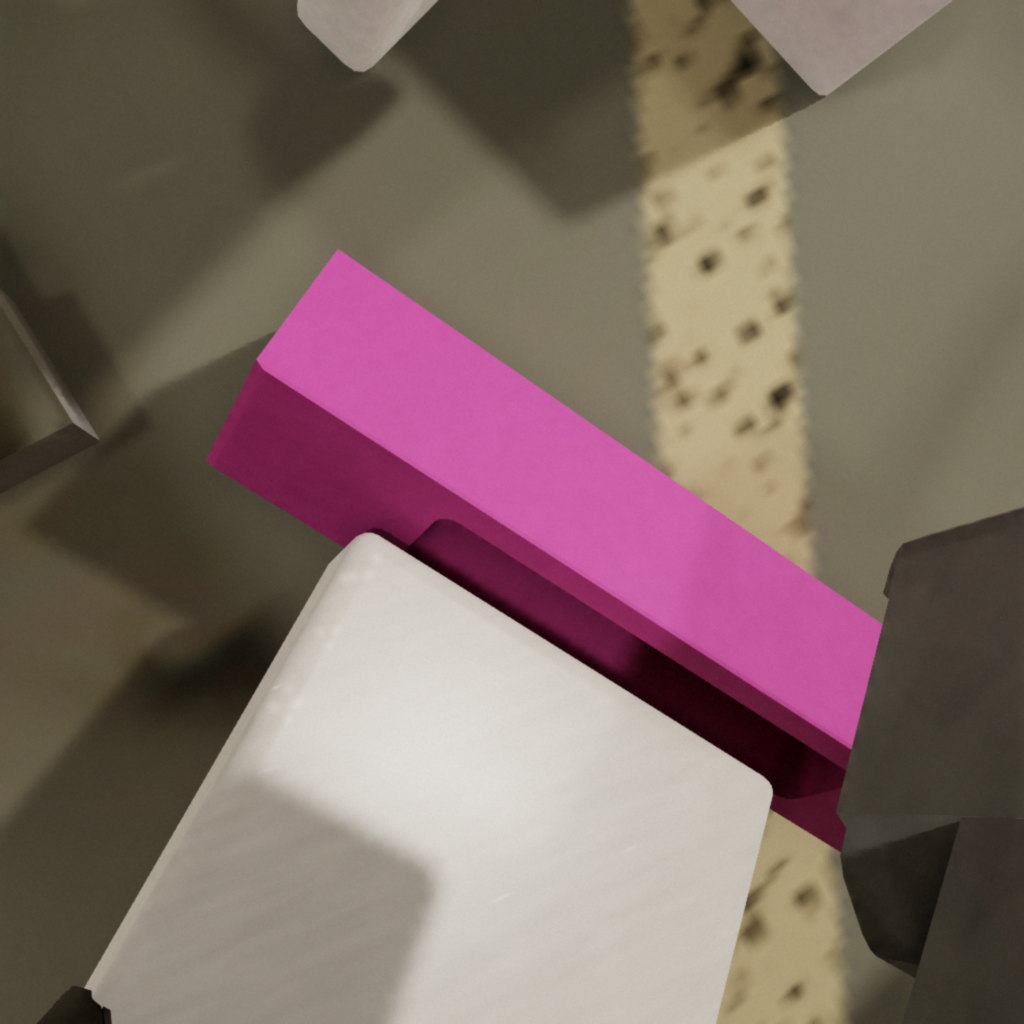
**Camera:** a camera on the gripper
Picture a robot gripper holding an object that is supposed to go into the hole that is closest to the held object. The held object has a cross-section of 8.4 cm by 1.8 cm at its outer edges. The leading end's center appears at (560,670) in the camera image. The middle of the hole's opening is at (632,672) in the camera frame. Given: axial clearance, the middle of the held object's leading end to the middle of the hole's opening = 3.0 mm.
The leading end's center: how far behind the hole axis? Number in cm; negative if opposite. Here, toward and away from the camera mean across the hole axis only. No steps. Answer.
0.22
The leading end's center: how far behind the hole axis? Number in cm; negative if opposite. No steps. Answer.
0.22
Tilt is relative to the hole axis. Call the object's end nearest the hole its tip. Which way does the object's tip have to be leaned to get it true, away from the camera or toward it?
Away
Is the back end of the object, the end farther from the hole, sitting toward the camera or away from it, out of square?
Away from it
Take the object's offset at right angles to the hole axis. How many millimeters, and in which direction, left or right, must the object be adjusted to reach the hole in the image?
11.4 mm, right
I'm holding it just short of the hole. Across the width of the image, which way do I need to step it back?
To the right.
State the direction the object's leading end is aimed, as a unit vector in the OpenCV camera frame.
[0.37, -0.78, 0.51]
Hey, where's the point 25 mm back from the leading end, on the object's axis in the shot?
(505,808)
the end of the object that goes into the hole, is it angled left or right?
right
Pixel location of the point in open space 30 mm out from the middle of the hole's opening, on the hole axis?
(579,840)
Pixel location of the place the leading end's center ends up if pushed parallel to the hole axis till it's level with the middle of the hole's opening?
(565,655)
